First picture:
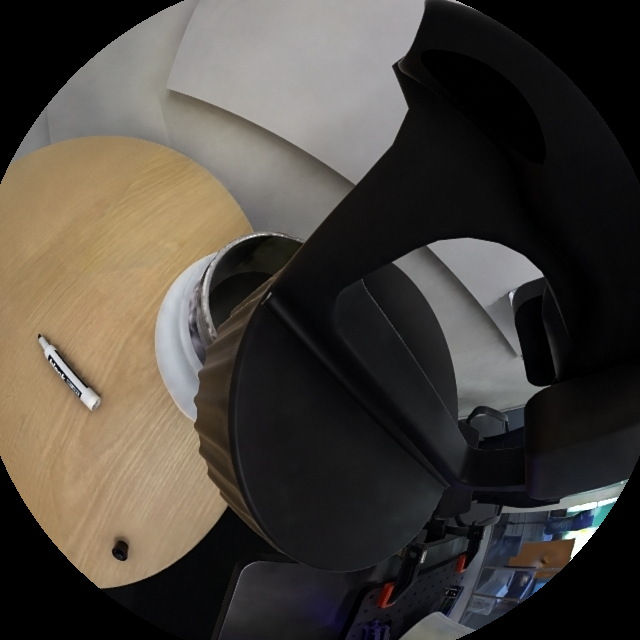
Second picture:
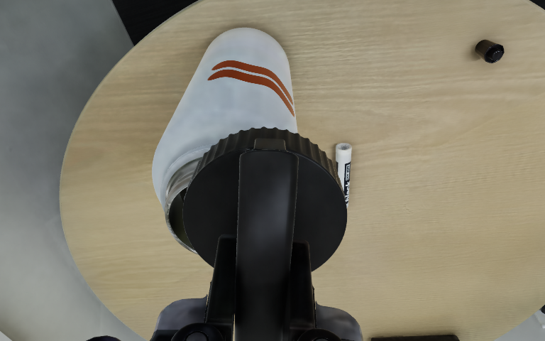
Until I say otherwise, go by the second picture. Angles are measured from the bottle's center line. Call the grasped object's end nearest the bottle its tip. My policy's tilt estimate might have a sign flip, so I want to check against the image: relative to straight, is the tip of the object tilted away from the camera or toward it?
The tip is tilted away from the camera.
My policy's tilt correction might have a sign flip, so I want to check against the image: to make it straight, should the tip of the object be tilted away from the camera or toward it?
The tip should be tilted toward the camera.
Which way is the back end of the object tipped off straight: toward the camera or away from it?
The back end is tipped toward the camera.
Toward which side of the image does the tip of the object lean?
Right
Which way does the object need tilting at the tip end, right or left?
Left
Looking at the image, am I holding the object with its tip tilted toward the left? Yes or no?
No
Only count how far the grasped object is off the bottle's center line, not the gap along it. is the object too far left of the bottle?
no
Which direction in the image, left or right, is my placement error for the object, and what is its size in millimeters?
Right, 20.7 mm
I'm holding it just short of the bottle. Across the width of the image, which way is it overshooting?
To the right.
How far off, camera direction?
26.9 mm too close to the camera.
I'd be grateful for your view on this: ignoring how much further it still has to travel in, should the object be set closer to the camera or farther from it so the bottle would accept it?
farther
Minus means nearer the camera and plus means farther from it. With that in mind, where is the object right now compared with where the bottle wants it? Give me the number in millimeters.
-26.9 mm
